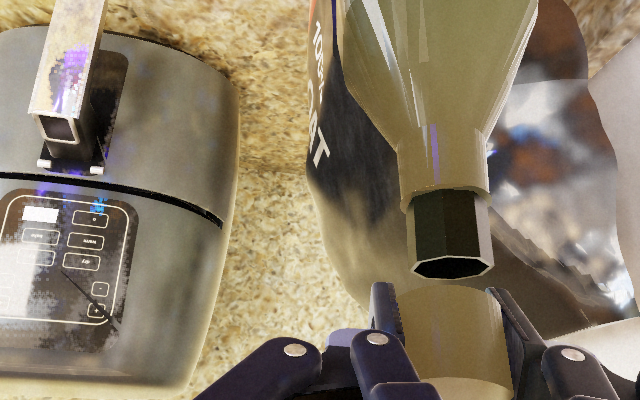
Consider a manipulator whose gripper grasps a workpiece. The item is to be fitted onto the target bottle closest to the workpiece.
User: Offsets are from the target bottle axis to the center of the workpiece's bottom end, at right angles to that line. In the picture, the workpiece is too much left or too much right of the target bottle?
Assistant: Too much left
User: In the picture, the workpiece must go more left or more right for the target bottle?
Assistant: More right
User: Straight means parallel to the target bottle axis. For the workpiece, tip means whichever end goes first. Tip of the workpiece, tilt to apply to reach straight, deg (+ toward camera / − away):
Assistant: 14°
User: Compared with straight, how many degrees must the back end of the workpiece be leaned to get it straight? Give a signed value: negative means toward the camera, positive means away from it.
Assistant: +14°
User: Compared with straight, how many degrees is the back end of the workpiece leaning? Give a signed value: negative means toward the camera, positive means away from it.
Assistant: -14°
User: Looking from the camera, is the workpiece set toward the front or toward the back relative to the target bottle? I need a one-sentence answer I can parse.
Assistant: It is set toward the front.
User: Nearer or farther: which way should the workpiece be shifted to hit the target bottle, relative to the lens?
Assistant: Farther
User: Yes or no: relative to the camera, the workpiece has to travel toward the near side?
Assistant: No
